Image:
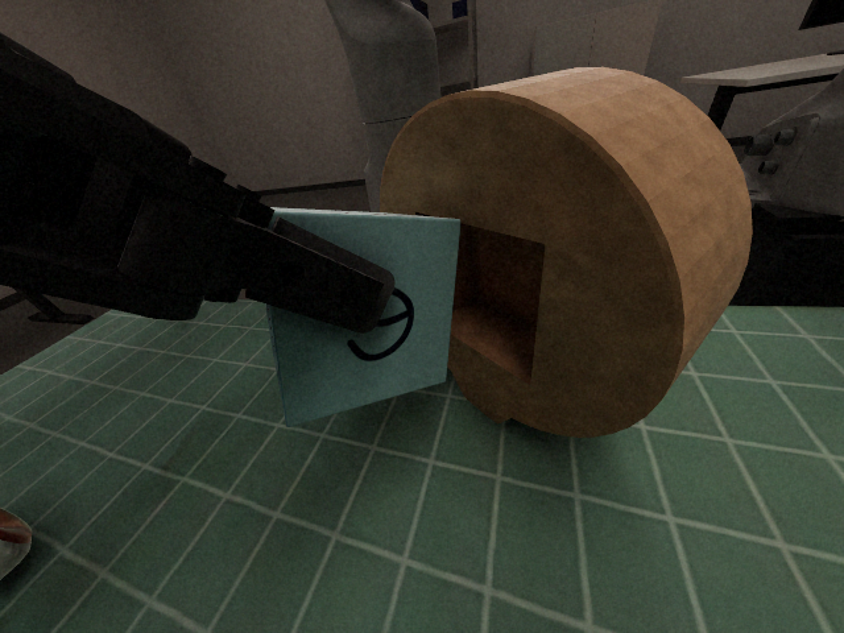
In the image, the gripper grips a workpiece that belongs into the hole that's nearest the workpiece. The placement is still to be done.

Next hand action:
Tilt the workpiece's rear end 20.4 deg toward the bottom of the picture and 5.5 deg further from the camera, pivoting on its leading end. Turn it 7.6 deg clockwise, as seen from its rear end. Move the workpiece 18.1 mm toward the bottom of the picture and 17.6 mm nearer to the camera. Then push it straight in.
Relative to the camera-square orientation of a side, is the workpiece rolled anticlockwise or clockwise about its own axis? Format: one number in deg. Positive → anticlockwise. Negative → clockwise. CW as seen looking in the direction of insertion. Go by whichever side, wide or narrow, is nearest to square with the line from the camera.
-16.8
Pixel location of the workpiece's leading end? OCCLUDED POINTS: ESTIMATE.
[413, 288]
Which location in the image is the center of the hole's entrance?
[471, 297]
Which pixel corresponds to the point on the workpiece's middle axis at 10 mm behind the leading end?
[395, 290]
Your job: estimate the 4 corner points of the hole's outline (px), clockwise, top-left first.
[415, 211], [545, 244], [530, 385], [434, 323]
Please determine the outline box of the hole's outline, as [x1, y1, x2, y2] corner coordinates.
[415, 211, 545, 385]
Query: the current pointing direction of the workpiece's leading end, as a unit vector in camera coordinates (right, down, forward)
[0.87, -0.13, 0.48]
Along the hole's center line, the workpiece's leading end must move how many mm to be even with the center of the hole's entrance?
15.4 mm
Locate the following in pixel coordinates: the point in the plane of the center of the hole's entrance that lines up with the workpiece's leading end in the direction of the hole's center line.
[436, 275]
